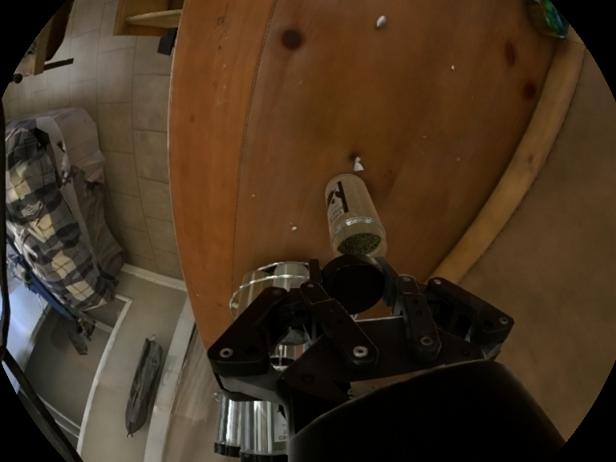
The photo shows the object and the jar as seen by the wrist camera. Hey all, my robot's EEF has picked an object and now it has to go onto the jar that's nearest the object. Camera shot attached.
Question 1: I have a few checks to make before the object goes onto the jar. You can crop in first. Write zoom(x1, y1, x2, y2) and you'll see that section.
zoom(280, 170, 430, 320)
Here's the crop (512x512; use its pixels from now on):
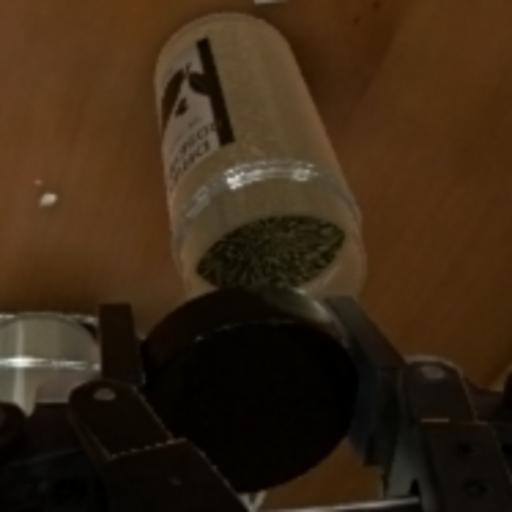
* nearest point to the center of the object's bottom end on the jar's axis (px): (292, 346)
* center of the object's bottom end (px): (238, 377)
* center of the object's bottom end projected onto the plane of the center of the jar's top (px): (228, 312)

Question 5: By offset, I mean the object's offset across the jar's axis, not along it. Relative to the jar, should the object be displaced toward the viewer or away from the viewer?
Toward the viewer
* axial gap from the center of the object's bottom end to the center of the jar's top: 18.0 mm

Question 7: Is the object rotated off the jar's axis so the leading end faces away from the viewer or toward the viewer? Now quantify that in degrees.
away, 12 deg

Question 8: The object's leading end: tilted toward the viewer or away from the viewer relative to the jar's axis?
away
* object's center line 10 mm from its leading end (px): (248, 408)
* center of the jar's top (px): (277, 282)

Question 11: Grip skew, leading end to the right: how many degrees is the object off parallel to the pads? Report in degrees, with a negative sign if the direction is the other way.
-2
